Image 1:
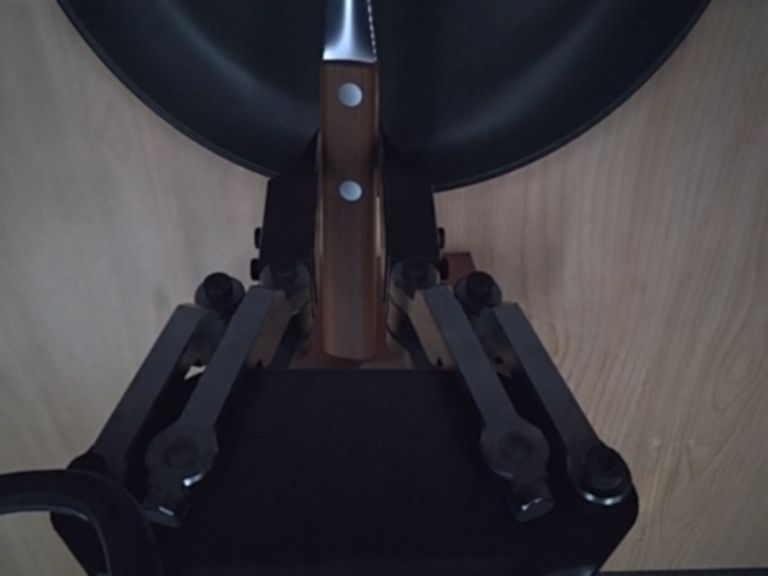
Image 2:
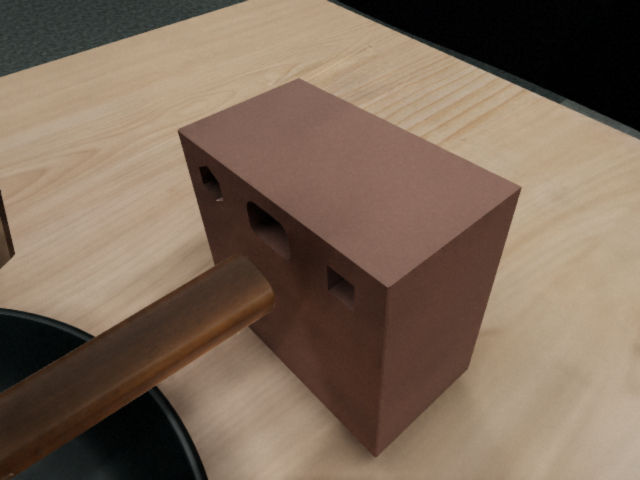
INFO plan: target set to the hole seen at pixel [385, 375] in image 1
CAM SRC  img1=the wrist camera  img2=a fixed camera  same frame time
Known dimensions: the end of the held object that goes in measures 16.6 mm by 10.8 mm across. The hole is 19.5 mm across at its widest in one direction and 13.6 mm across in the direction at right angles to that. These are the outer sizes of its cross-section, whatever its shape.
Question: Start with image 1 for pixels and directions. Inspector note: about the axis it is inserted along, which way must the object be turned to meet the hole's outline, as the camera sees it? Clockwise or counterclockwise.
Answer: counterclockwise

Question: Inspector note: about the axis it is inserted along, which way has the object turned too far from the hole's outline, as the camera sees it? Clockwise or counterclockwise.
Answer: clockwise

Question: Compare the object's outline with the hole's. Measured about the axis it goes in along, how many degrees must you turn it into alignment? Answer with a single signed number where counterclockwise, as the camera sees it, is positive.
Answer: +17 degrees

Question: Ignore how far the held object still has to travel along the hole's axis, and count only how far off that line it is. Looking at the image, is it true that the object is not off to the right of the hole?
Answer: Yes

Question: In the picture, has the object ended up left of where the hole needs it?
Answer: Yes

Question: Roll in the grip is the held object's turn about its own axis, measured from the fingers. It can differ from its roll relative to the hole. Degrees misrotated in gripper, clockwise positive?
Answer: +13°

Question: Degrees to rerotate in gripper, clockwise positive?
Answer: -13°

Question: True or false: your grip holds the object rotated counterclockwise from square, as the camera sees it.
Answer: False
